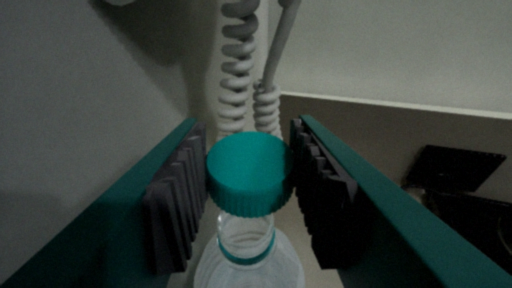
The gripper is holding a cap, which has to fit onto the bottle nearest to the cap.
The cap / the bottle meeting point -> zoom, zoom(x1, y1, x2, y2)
zoom(140, 98, 330, 288)
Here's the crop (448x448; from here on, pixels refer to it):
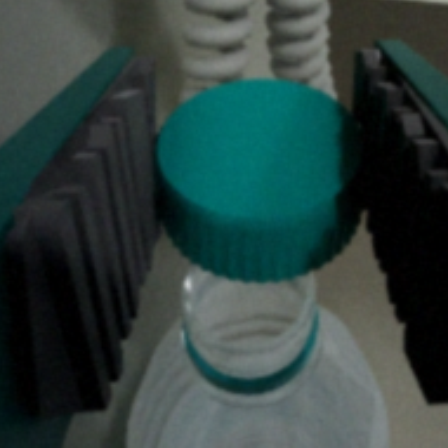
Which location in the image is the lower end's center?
[261, 193]
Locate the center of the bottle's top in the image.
[248, 285]
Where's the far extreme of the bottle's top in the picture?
[246, 231]
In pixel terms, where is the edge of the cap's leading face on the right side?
[361, 187]
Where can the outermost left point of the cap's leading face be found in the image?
[160, 199]
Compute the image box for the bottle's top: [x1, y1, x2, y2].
[180, 231, 315, 352]
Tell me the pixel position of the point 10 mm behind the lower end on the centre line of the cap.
[260, 147]
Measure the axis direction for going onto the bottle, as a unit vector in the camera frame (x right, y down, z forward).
[0.01, 0.79, 0.61]
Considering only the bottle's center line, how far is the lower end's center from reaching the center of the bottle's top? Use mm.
33.3 mm
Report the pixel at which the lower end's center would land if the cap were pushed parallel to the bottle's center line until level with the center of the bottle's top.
[266, 308]
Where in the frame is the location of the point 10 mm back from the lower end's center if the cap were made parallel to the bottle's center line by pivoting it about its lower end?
[260, 146]
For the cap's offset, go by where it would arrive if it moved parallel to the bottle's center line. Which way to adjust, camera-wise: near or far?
Far.
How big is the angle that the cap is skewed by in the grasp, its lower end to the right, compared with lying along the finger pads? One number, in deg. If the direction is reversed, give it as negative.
0
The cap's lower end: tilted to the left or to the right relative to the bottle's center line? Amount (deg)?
0°
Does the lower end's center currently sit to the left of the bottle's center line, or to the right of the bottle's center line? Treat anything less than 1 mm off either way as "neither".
right
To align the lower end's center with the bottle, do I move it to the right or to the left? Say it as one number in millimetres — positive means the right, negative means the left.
-3.4
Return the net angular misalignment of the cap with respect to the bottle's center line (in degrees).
1
